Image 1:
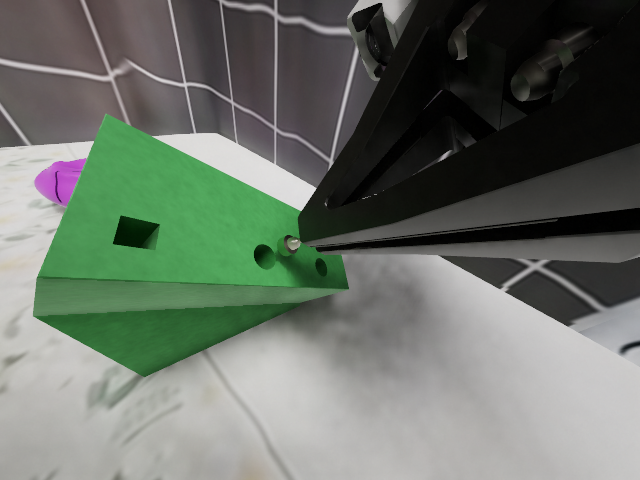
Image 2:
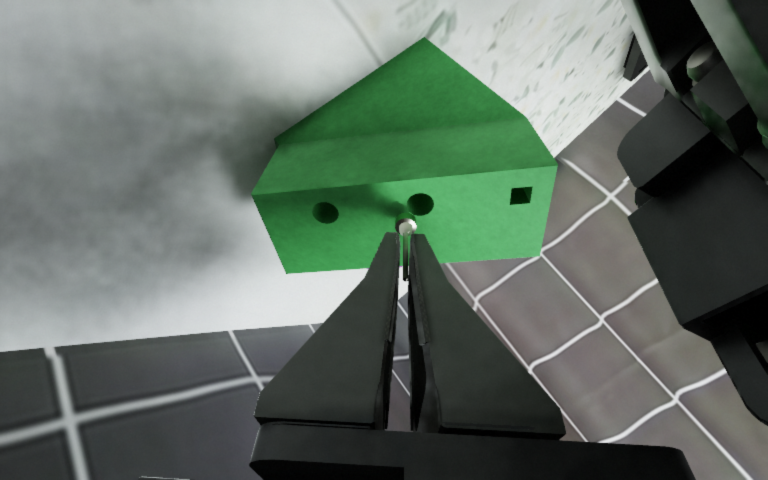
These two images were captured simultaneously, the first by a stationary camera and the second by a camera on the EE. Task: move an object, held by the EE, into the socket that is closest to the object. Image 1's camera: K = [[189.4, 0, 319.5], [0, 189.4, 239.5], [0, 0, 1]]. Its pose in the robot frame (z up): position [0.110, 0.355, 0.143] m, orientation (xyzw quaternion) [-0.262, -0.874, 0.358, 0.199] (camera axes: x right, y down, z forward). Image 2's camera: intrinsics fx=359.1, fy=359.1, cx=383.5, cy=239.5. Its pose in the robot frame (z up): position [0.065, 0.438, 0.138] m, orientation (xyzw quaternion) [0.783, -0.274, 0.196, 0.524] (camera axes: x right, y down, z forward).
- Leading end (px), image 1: (284, 247)
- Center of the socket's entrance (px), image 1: (265, 256)
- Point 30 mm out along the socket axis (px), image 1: (322, 228)
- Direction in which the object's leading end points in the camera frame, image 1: [-0.79, 0.31, 0.52]
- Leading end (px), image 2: (405, 221)
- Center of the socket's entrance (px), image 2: (420, 204)
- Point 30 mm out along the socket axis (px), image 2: (423, 255)
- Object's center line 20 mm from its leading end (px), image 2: (405, 253)
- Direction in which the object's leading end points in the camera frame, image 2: [0.05, -0.61, 0.79]
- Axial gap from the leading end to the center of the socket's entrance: 5.4 mm
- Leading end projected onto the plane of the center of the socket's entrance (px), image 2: (405, 213)
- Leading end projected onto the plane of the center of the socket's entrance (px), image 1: (276, 251)

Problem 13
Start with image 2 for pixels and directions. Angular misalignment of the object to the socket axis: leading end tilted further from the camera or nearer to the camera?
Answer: Further

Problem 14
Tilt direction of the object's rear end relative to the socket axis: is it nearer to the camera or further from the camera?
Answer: Nearer

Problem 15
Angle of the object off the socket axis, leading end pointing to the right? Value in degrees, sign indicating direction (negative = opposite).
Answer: 0

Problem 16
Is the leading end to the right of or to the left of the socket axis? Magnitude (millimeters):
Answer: 6.0 mm left

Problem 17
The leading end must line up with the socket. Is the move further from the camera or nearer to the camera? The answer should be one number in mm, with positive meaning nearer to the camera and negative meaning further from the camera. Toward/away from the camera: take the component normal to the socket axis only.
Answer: 4.0

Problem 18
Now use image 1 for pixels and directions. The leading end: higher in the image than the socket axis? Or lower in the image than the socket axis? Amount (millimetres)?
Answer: 0.1 mm higher
